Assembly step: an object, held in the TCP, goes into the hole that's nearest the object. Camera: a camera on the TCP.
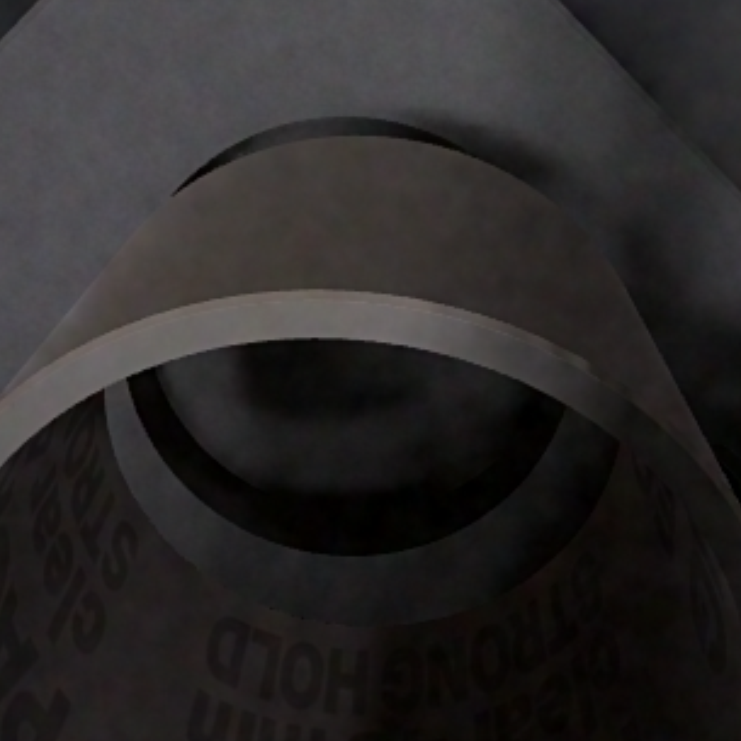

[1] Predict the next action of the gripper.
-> Swing the object's tail end 7.0° nearer to the camera, pivoting on its leading end. Shift the object 4.3 mm to the left and 4.1 mm further from the camera. Then push it straight in.
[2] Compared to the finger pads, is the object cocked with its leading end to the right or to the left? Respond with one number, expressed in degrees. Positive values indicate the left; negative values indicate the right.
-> -2.4
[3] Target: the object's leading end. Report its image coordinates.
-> (362, 410)
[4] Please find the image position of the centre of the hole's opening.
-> (347, 342)
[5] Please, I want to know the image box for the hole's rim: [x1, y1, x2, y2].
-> [121, 116, 576, 556]
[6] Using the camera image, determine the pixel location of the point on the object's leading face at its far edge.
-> (321, 643)
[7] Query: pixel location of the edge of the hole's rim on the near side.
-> (383, 119)
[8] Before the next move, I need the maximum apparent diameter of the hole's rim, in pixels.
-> 456 px
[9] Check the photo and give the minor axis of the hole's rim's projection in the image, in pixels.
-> 436 px
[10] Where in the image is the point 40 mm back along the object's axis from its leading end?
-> (338, 638)
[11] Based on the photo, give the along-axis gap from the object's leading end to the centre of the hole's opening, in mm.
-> 33.9 mm
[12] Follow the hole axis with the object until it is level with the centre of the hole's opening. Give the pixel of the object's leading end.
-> (373, 325)
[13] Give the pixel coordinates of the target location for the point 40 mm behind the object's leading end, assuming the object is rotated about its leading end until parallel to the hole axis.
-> (338, 594)
